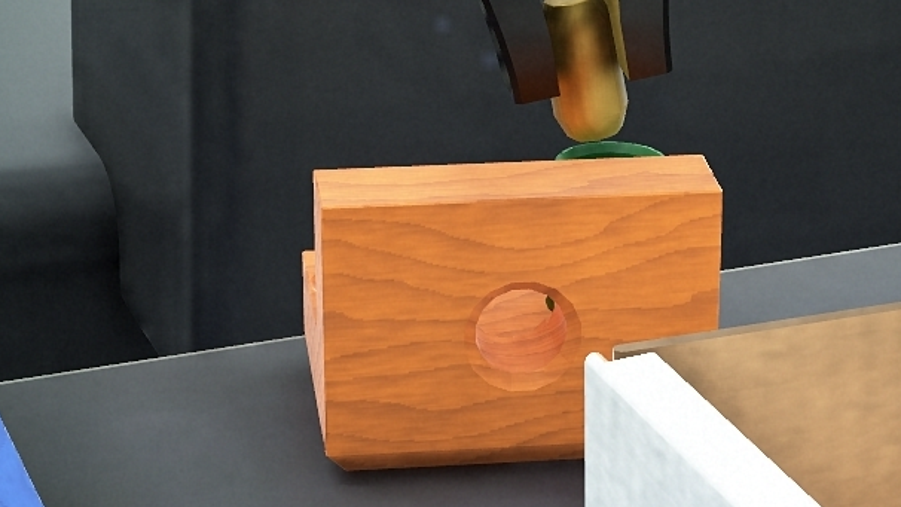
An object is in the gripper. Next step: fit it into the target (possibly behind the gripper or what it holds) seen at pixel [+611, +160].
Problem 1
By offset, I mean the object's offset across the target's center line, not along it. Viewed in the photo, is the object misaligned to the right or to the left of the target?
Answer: Left

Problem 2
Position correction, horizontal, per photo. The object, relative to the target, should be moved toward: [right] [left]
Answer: Right

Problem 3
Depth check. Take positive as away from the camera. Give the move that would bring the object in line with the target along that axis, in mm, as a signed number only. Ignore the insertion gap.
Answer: -4

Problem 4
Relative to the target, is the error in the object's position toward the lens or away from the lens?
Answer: Away from the lens

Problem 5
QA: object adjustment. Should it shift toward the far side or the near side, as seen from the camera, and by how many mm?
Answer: Near side, 4 mm

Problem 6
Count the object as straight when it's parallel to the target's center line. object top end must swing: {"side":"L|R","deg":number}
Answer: {"side":"R","deg":10.8}

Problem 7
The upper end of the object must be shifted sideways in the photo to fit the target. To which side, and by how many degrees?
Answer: Right, 10.8°
